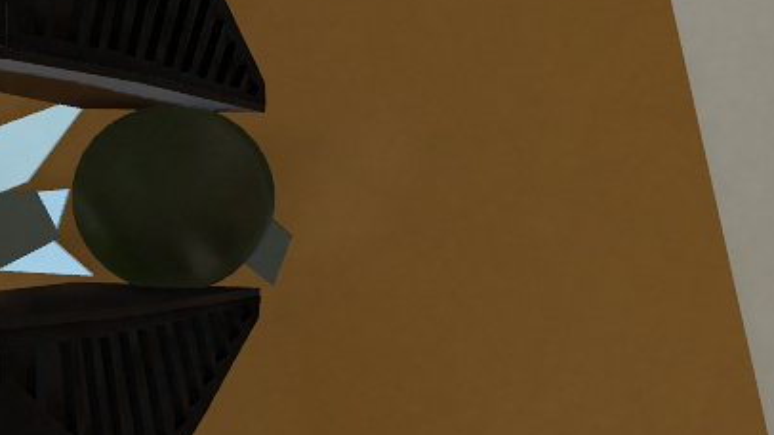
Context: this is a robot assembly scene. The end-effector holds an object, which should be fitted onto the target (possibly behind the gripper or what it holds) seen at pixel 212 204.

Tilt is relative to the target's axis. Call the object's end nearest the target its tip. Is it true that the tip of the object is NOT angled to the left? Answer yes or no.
yes
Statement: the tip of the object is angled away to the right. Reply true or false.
true
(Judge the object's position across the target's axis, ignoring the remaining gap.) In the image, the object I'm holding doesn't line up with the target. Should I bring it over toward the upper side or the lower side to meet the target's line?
lower
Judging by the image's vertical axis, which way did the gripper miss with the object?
Up
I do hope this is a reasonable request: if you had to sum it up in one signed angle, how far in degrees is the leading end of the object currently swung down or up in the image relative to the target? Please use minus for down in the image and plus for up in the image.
+4.5°
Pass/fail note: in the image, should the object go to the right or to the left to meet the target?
To the right
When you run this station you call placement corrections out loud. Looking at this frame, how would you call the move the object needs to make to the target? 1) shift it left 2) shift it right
2
